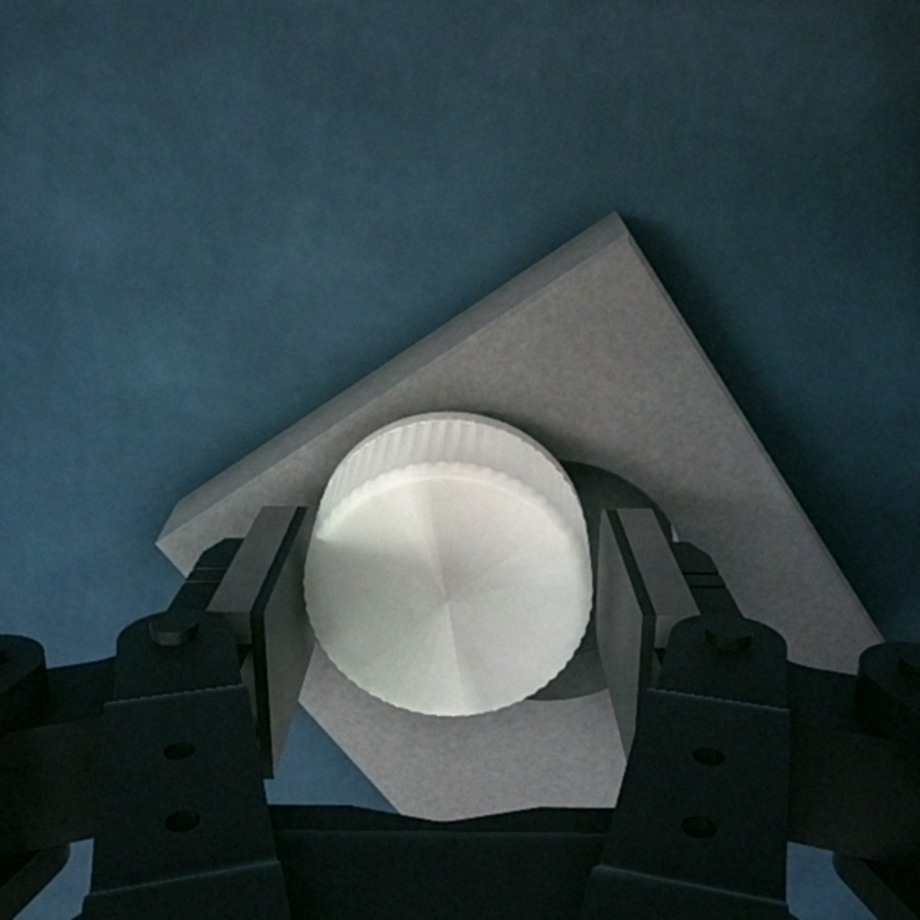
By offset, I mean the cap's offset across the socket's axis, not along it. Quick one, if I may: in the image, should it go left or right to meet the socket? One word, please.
right
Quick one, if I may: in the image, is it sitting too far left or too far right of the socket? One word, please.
left
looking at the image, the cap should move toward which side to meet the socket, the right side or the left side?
the right side
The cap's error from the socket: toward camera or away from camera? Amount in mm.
Toward camera, 12 mm.
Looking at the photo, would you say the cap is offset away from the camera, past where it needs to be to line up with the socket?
No
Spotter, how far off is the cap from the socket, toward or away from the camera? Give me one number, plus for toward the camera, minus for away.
+12 mm
